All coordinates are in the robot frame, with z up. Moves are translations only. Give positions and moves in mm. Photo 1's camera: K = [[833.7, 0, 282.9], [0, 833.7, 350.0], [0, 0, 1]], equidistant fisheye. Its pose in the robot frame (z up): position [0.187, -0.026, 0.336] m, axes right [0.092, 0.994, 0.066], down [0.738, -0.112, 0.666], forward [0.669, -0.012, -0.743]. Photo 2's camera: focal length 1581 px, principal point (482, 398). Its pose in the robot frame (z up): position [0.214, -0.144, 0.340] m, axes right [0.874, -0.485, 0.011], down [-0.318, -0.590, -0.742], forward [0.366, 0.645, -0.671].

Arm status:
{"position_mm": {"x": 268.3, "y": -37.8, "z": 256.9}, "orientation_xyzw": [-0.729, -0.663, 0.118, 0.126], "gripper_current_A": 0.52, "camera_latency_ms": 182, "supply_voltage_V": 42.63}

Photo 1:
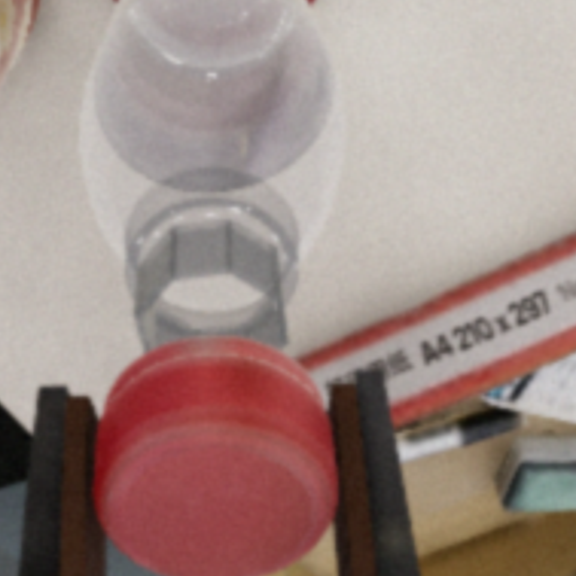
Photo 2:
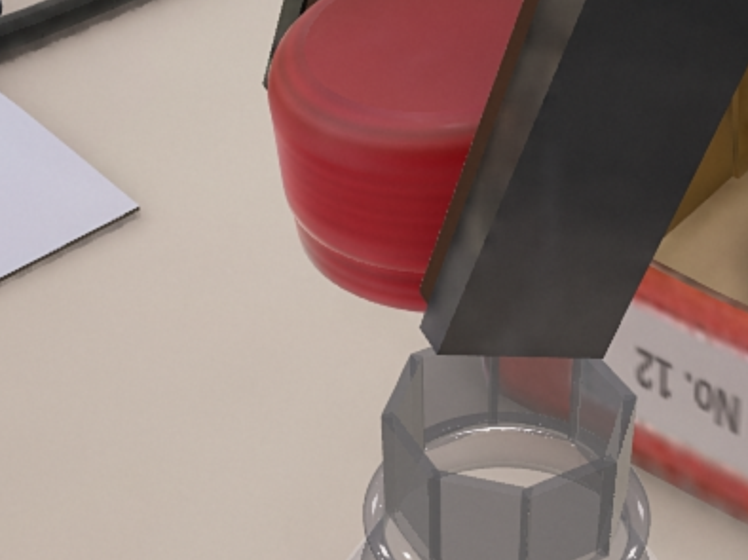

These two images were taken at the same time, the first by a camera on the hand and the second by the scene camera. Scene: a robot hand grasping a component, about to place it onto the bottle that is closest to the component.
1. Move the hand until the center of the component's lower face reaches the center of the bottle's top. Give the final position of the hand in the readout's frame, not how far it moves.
{"x": 273.2, "y": -38.8, "z": 230.2}
